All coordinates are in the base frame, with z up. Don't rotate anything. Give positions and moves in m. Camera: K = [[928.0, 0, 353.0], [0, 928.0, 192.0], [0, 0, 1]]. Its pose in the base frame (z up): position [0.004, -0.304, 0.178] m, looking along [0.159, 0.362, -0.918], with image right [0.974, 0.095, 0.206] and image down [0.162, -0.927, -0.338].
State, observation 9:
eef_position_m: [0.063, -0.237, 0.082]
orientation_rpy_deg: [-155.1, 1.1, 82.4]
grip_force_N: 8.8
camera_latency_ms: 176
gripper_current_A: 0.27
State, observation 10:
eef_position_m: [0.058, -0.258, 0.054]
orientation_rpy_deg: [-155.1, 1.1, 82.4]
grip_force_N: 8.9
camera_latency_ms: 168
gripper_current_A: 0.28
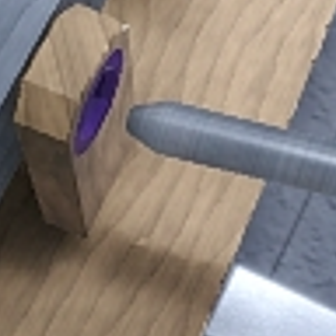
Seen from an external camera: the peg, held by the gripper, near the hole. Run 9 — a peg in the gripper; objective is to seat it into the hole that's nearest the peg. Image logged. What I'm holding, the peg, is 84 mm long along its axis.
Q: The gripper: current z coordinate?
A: 0.054

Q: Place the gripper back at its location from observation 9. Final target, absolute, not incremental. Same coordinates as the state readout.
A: [0.063, -0.237, 0.082]

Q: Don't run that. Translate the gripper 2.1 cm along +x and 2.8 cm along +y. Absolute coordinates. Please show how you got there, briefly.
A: Now at [0.058, -0.258, 0.054]
Move by [0.021, 0.028, 0.000]
x: 0.058 + 0.021 = 0.079
y: -0.258 + 0.028 = -0.230
z: 0.054 + 0.000 = 0.054
Answer: [0.079, -0.230, 0.054]
